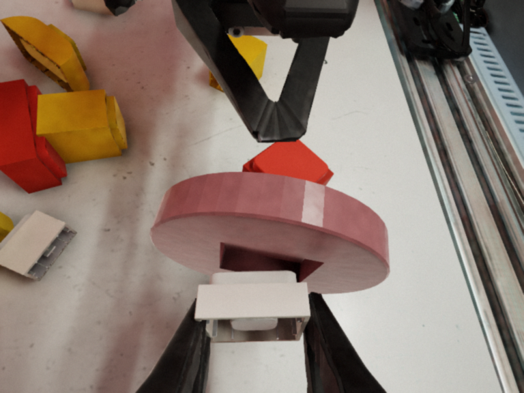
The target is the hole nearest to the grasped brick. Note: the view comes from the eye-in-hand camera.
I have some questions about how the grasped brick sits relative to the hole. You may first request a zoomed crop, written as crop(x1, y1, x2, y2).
crop(170, 163, 400, 393)
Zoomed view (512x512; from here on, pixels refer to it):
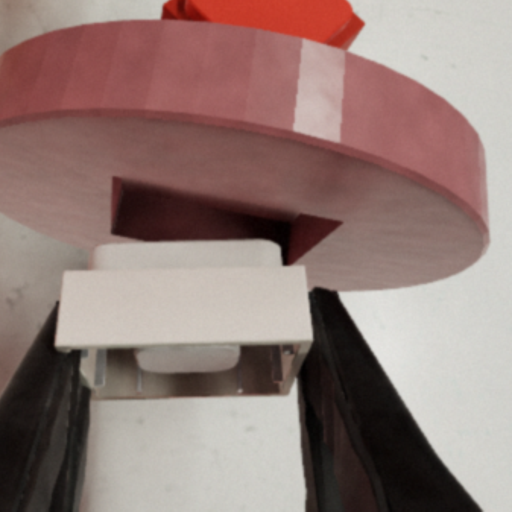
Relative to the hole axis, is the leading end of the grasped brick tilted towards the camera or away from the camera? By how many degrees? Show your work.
If it were straight, the grasped brick would be seen about 79° from end-on
It's seen about 70° from end-on
Its rear end leans 79 - 70 = 9° towards the camera, so its leading end points away from the camera
So: Away, 9 degrees
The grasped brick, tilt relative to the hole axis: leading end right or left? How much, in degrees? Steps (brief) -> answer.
Leading end at [187, 275]
10 mm back along its center line: [187, 342]
If it were straight, that would be at [175, 344]
The difference has a component of 11.6 px right
At about 6.85 px/mm, that's 11.6 / 6.85 = 1.7 mm
Its rear end leans asin(1.7 / 10) = 10° that way, so its leading end points left
So: Left, 10 degrees
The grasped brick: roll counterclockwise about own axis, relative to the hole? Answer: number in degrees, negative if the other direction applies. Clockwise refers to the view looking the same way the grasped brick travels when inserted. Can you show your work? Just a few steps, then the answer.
Across its leading end, its midline runs from [99, 277] to [274, 273]
Matched to the hole, that would run from [98, 272] to [272, 277]
So it's rolled about 9° counterclockwise
So: 9
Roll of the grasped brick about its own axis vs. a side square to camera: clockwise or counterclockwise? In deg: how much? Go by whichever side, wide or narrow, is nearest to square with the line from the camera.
Counterclockwise, 1 degree
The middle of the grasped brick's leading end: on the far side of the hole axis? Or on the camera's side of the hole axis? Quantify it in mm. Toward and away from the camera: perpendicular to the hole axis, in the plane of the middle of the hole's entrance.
Far side, 0.2 mm
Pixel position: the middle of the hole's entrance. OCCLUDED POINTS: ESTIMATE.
[212, 229]
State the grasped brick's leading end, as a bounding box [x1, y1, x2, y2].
[86, 237, 282, 305]
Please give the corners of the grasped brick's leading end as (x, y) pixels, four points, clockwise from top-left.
[86, 241], [282, 237], [268, 302], [109, 305]
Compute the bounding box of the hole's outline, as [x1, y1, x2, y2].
[110, 175, 344, 268]
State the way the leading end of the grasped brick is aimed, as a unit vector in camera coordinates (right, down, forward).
[-0.02, -0.79, 0.61]
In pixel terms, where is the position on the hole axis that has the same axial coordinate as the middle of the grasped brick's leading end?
[204, 277]
